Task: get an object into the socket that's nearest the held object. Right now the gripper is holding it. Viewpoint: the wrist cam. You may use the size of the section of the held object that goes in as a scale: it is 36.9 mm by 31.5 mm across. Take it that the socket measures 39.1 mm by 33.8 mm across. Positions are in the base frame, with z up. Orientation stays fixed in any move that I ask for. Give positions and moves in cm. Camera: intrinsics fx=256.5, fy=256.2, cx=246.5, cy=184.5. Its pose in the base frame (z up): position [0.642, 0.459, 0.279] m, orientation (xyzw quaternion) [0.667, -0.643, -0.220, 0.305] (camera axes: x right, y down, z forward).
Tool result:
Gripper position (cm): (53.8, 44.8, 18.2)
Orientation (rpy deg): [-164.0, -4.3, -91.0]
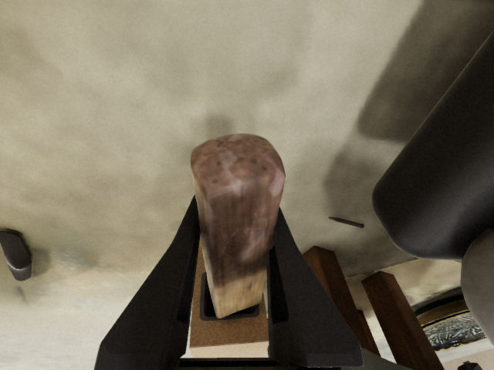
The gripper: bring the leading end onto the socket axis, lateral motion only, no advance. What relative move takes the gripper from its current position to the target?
(0.0, 0.4, 0.0)
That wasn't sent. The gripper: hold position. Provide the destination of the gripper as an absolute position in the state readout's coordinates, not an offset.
(53.8, 44.8, 18.2)
